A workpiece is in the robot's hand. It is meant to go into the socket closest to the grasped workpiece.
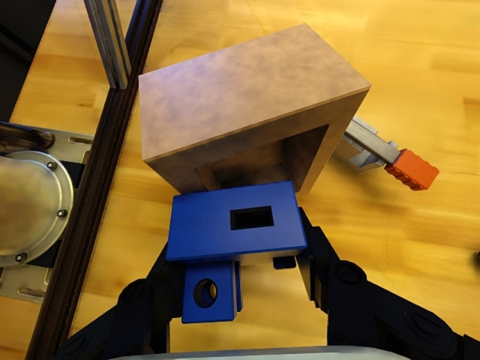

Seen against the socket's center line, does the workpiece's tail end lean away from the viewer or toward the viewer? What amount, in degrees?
toward, 3°
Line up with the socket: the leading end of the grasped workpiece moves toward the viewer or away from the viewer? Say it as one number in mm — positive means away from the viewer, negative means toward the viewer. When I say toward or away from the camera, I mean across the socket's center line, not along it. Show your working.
Leading end at (241, 211), socket at (263, 183)
Gap along the axis ≈ 9.1 mm
Pushed straight in, it lands at (237, 200)
Its miss has a component of 6.5 px away from the viewer
Scale that way ≈ 0.55 px/mm
Offset = 6.5 / 0.55 = 11.8 mm
Answer: -11.8
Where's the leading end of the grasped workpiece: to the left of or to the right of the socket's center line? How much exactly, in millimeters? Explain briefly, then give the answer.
Leading end at (241, 211), socket at (263, 183)
Gap along the axis ≈ 9.1 mm
Pushed straight in, it lands at (237, 200)
Its miss has a component of 29.6 px to the left
Scale that way ≈ 1.44 px/mm
Offset = 29.6 / 1.44 = 20.6 mm
Answer: left, 20.6 mm
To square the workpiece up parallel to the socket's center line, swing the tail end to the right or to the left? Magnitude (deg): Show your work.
Leading end at (241, 211)
50 mm back along its center line: (247, 296)
If it were straight, that would be at (266, 291)
The difference has a component of 19.1 px to the left
At about 1.75 px/mm, that's 19.1 / 1.75 = 10.9 mm
Its tail end leans asin(10.9 / 50) = 13° that way, so its leading end points to the right
Answer: right, 13°
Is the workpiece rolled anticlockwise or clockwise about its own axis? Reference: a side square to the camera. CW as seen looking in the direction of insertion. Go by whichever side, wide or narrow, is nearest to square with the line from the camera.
anticlockwise
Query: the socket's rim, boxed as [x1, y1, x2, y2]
[192, 123, 330, 216]
